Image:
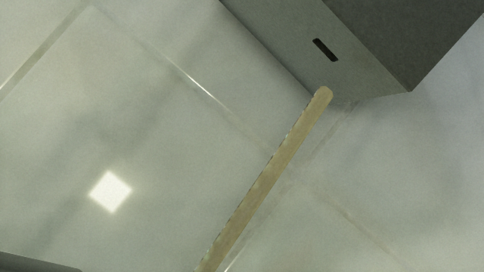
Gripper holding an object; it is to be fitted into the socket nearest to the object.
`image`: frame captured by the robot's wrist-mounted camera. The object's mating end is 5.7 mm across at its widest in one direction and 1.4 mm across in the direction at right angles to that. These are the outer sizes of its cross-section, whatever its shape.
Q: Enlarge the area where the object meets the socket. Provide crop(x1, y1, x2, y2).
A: crop(280, 20, 430, 170)
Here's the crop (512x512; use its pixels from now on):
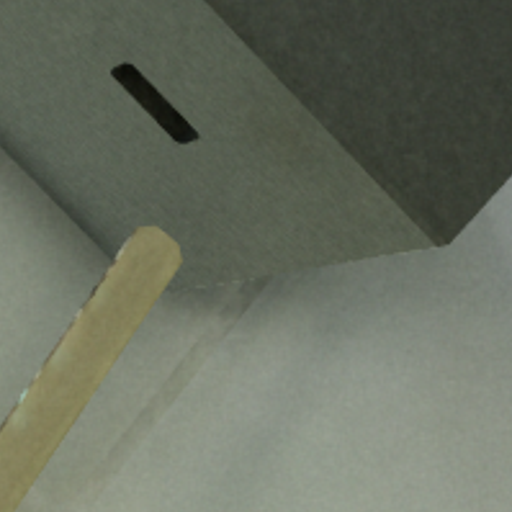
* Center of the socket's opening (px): (154, 103)
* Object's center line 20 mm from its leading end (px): (47, 407)
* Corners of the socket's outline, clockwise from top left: (108, 71), (127, 59), (202, 137), (180, 146)
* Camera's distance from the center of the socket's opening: 16.6 cm
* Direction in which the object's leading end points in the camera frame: [0.57, -0.81, 0.14]
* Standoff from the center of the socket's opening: 9.1 mm
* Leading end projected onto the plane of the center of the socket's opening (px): (228, 168)
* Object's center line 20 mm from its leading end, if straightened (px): (22, 387)
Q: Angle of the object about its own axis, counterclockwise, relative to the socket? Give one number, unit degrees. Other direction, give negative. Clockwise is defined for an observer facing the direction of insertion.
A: -5
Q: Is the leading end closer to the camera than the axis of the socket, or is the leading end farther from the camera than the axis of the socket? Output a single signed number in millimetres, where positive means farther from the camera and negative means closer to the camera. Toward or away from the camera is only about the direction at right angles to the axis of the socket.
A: -1.0
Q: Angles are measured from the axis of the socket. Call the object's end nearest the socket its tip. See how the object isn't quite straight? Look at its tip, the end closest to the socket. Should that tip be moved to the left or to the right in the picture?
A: Right
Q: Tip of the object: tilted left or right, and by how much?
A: Left by 8°
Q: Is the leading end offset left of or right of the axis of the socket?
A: Right
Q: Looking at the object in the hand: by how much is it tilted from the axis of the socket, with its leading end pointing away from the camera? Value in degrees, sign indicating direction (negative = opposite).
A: 1
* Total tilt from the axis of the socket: 8 degrees
